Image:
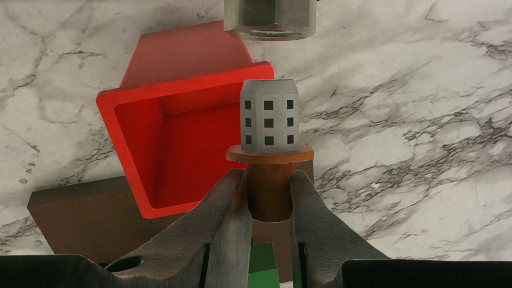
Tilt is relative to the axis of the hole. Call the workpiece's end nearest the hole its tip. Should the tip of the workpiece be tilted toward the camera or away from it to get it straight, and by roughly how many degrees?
Away from the camera, 4°
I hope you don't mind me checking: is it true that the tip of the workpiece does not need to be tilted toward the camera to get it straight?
Yes
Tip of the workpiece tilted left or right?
Left
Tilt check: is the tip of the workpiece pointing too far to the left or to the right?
left
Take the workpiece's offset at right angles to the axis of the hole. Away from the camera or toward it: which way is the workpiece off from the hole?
toward
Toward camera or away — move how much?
4.0 mm away from the camera.
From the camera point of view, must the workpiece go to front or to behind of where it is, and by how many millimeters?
To behind, 4.0 mm
